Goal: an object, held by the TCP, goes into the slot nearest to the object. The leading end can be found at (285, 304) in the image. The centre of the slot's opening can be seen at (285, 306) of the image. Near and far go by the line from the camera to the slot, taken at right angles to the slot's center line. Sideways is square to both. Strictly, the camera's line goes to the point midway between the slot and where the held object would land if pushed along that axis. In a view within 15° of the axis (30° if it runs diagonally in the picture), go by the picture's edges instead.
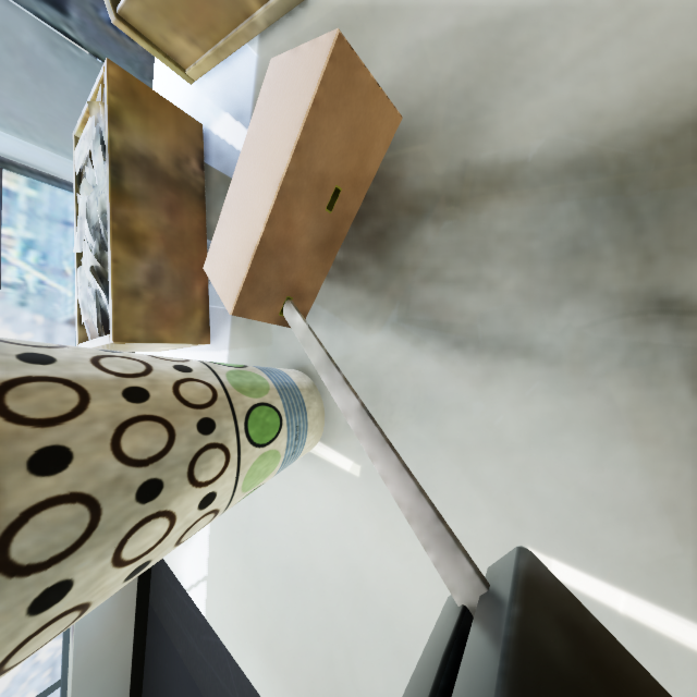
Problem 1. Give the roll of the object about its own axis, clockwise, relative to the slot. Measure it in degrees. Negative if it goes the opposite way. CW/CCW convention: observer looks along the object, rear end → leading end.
-5
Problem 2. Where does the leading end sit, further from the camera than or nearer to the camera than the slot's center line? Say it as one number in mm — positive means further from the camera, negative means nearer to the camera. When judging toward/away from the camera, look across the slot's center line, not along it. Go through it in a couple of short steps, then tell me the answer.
Leading end at (285, 304), slot at (285, 306)
Gap along the axis ≈ 6.3 mm
Pushed straight in, it lands at (279, 297)
Its miss has a component of 11.0 px nearer to the camera
Scale that way ≈ 2.27 px/mm
Offset = 11.0 / 2.27 = 4.8 mm
So: -4.8
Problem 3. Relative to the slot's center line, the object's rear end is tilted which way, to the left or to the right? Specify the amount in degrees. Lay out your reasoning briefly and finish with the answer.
Leading end at (285, 304)
50 mm back along its center line: (351, 405)
If it were straight, that would be at (368, 395)
The difference has a component of 20.0 px to the left
At about 4.24 px/mm, that's 20.0 / 4.24 = 4.7 mm
Its rear end leans asin(4.7 / 50) = 5° that way, so its leading end points to the right
So: left, 5°
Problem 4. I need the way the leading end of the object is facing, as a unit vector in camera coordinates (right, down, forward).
[-0.47, -0.59, 0.66]
